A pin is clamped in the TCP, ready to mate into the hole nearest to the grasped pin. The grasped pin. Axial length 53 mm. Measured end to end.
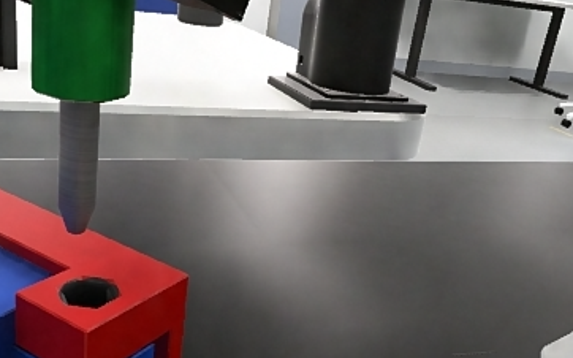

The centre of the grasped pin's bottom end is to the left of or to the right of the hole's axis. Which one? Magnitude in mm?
Left, 2.3 mm
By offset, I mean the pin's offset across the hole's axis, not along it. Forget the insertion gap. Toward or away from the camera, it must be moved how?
Toward the camera
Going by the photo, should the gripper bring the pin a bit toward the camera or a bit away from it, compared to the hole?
A bit toward the camera, 6.4 mm.
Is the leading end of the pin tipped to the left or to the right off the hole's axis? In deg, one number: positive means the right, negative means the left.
0
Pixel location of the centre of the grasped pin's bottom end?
[76, 231]
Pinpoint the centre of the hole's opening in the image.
[88, 291]
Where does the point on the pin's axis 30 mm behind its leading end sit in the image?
[81, 51]
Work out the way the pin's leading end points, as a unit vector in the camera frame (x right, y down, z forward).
[-0.15, 0.92, 0.37]
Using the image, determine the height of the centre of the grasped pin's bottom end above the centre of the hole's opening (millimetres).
7.6 mm
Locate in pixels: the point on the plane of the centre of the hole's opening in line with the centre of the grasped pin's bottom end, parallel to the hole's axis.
[75, 272]
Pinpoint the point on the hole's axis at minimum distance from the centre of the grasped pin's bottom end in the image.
[90, 249]
